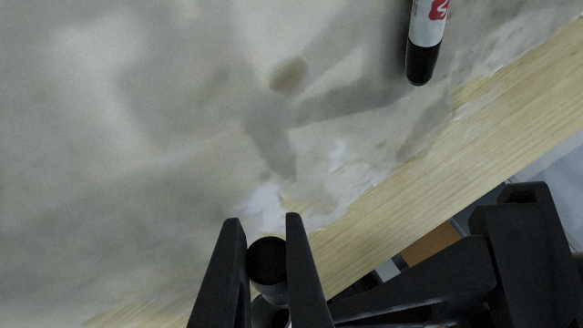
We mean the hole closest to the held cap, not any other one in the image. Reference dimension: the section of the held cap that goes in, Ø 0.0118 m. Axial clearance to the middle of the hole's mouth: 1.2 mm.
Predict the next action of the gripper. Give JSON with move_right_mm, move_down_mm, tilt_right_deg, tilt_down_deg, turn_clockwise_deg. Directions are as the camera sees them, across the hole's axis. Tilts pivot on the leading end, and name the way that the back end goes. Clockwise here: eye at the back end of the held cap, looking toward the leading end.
{"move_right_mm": -3.6, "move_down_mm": 7.8, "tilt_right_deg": -8, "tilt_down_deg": 2, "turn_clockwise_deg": 0}
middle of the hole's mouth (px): (269, 314)
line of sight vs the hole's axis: 20°
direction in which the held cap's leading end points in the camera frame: [0.11, 0.51, 0.85]
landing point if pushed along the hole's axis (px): (281, 287)
